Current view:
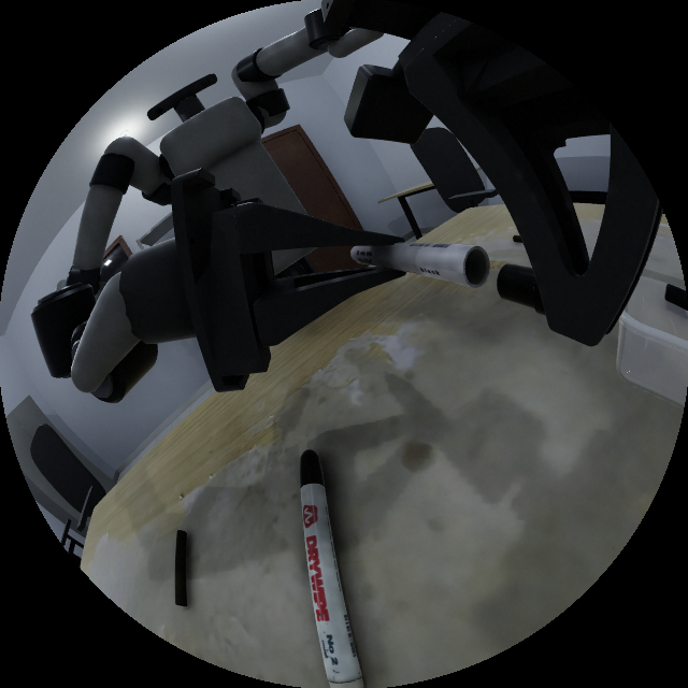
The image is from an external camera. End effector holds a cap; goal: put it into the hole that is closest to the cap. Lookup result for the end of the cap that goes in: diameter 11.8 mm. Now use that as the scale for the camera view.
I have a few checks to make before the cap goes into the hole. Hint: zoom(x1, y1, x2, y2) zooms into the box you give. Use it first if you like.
zoom(450, 230, 560, 340)
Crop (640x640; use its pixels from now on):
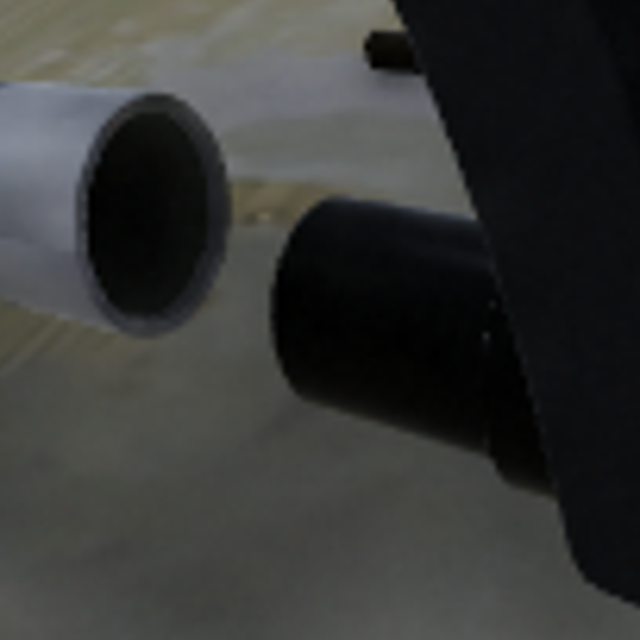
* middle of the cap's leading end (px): (326, 301)
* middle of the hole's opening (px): (158, 217)
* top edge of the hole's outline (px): (170, 111)
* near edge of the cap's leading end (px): (266, 288)
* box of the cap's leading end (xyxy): [265, 194, 379, 406]
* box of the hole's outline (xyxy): [87, 111, 222, 322]
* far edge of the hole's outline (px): (221, 231)
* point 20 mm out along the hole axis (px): (458, 282)
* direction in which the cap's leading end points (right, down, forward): [-0.30, -0.34, 0.89]
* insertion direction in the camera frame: [-0.31, -0.37, 0.88]
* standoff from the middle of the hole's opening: 9 mm
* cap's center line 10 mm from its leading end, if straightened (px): (475, 341)
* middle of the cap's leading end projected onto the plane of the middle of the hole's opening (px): (212, 273)
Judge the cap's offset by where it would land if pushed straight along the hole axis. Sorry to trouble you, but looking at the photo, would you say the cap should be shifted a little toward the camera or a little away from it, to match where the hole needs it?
toward
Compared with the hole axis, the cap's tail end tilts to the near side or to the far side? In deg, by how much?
near side, 1°
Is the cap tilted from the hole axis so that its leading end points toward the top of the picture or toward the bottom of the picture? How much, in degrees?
down, 2°
